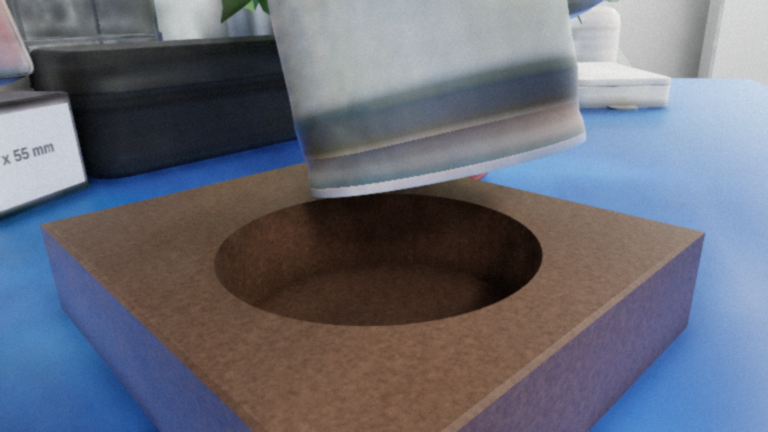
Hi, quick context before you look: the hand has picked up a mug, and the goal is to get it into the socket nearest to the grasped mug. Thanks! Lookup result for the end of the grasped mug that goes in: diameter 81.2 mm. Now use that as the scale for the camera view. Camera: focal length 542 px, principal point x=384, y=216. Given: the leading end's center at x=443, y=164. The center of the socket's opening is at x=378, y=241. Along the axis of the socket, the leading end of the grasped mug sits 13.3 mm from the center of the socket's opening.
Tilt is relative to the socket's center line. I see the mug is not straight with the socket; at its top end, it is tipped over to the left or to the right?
It is tipped to the left.
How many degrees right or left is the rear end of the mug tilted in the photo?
11° left.
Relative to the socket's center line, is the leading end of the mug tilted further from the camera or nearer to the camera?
nearer
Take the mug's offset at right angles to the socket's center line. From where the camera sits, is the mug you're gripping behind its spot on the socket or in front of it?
Behind
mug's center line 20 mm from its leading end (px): x=430, y=97
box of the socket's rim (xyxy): [213, 193, 542, 325]
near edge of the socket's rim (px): x=365, y=326
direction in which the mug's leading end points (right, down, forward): [0.21, 0.96, 0.16]
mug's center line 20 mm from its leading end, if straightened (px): x=444, y=96
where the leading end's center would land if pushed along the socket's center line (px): x=443, y=206
